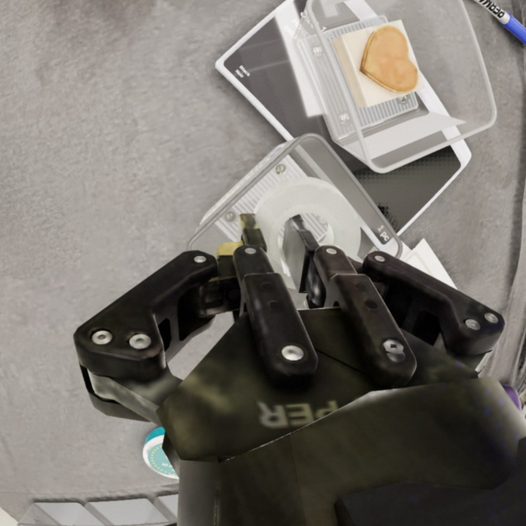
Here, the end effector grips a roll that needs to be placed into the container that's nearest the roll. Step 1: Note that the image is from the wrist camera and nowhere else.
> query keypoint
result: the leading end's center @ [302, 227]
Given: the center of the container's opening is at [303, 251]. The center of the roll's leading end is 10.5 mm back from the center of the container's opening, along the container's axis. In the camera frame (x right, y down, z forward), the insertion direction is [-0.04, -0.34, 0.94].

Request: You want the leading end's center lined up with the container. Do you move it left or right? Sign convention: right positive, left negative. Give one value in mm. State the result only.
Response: 5
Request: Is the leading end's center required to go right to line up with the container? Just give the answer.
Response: Yes
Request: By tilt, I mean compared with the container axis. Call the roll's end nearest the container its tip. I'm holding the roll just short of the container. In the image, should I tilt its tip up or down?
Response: Down
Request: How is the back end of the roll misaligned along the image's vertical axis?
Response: Tilted down
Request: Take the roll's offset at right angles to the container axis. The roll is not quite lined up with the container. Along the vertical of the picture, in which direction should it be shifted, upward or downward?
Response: Downward
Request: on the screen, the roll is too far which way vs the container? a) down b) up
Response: b
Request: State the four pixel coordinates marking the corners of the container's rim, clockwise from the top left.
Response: [184, 251], [313, 130], [404, 251], [291, 349]
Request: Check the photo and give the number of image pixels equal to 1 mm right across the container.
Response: 1.7
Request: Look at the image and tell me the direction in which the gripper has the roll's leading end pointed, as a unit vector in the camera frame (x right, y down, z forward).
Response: [0.13, -0.38, 0.91]
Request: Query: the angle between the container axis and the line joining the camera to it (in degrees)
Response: 26°
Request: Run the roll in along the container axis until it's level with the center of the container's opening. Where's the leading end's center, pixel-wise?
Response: [297, 221]
